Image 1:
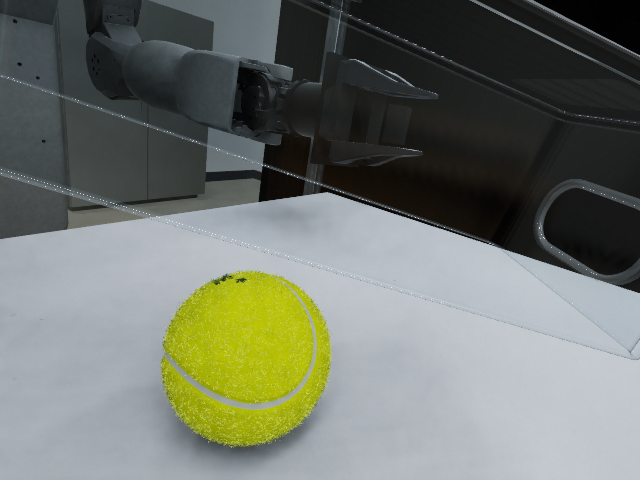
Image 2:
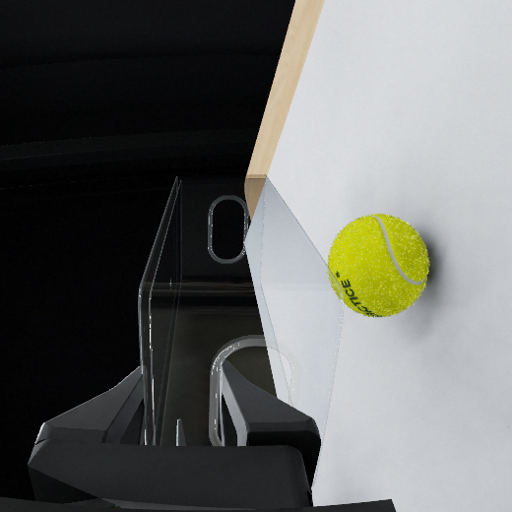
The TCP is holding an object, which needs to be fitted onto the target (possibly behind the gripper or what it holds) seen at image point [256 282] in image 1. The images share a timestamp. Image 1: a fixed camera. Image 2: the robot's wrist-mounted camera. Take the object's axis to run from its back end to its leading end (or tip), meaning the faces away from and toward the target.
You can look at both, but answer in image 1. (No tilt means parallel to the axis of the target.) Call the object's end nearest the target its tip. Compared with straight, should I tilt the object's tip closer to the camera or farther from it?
Closer to the camera.
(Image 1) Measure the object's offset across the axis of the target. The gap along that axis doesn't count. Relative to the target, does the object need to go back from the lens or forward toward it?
Forward toward the lens, 9 mm.
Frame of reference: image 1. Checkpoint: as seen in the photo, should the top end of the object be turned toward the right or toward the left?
left
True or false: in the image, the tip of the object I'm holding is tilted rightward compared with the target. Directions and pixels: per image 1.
False
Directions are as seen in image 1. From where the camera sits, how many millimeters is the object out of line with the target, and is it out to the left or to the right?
5 mm, to the right
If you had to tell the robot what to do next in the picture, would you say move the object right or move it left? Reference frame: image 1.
I'd say move it left.
